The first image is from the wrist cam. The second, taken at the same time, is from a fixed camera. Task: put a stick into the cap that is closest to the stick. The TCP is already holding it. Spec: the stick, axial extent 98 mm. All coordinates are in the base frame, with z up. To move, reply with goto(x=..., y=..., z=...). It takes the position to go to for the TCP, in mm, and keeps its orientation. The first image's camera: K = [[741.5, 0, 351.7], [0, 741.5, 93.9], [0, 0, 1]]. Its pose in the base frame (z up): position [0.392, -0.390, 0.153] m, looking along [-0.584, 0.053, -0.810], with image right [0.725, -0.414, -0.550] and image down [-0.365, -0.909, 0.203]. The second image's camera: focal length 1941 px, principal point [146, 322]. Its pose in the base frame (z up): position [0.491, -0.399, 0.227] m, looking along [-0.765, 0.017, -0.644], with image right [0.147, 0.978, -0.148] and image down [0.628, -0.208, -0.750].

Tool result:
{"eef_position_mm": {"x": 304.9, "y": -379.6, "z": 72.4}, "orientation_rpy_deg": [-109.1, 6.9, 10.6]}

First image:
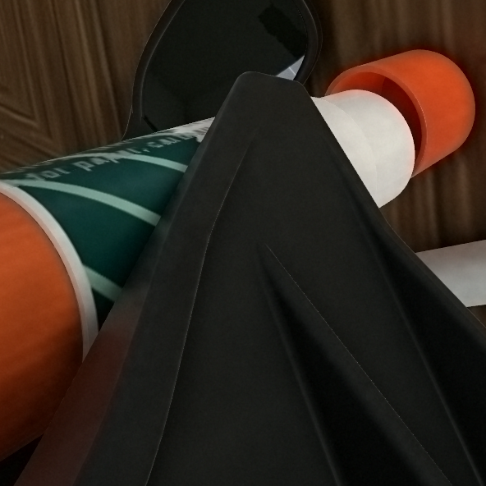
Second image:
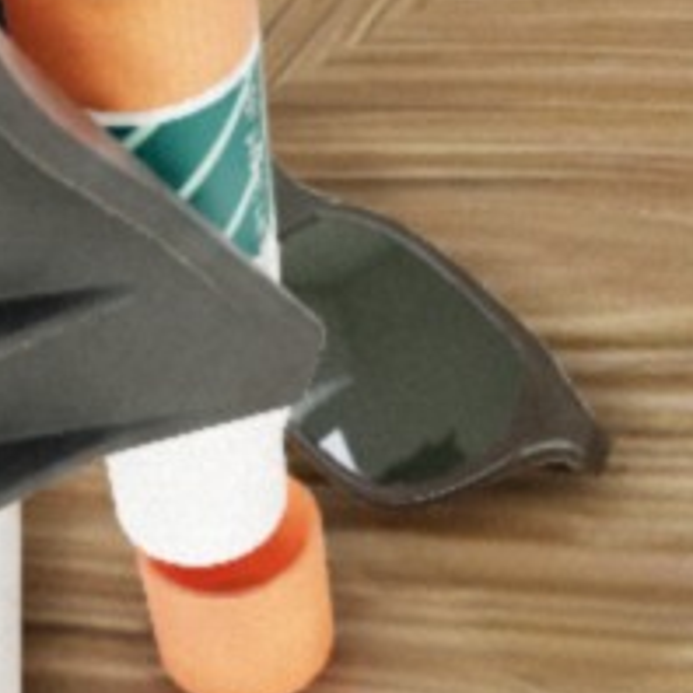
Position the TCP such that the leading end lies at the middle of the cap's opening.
goto(x=301.9, y=-376.8, z=61.7)
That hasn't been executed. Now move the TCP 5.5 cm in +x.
goto(x=359.9, y=-379.6, z=72.4)
